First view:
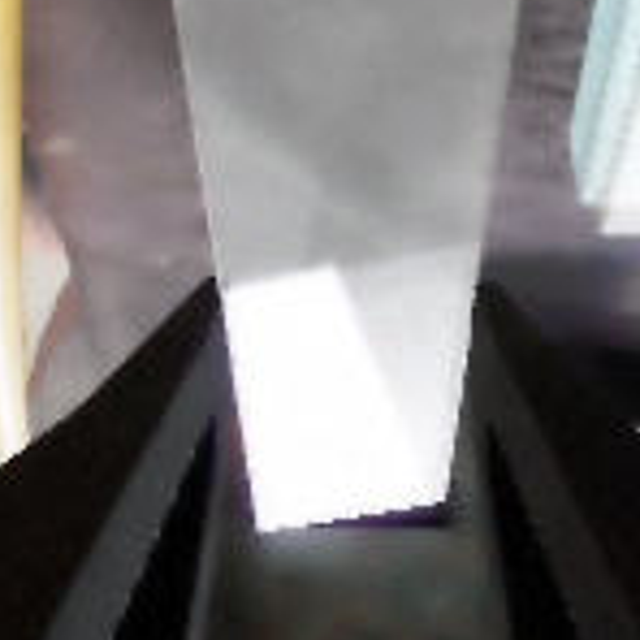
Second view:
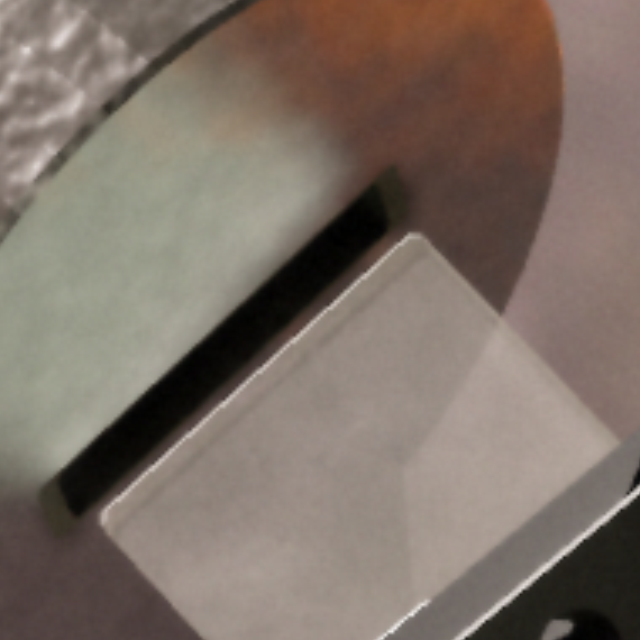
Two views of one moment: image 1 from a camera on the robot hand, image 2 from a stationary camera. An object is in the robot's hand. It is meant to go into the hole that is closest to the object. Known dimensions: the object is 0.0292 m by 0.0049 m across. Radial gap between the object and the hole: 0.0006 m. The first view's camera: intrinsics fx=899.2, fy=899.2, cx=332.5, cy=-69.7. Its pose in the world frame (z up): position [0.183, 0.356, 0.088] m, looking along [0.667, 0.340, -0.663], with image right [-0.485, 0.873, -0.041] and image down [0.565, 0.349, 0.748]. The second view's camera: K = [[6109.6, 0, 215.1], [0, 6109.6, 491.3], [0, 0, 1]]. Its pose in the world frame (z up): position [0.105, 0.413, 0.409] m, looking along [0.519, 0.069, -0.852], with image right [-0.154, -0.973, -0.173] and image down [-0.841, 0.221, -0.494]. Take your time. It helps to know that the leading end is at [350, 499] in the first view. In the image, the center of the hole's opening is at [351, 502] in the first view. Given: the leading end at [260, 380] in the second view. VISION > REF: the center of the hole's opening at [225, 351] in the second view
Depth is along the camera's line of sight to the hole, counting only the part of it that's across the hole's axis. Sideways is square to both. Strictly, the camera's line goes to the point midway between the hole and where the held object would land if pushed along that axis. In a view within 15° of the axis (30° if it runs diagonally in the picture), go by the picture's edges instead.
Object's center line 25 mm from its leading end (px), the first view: [350, 425]
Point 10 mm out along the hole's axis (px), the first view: [345, 489]
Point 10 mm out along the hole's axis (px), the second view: [326, 434]
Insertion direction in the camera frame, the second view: [-0.68, -0.57, 0.47]
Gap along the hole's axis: 4 mm
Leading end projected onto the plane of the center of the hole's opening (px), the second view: [223, 350]
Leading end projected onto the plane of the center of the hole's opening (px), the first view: [352, 504]
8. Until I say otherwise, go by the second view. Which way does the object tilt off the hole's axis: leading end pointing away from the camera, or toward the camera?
Toward
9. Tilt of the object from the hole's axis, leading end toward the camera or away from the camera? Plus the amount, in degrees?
10° toward
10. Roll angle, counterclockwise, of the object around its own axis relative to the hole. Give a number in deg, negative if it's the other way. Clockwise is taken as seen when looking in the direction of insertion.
10
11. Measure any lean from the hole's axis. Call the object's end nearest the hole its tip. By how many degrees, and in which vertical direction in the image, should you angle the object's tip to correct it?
7° down
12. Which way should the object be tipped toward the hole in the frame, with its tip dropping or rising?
dropping
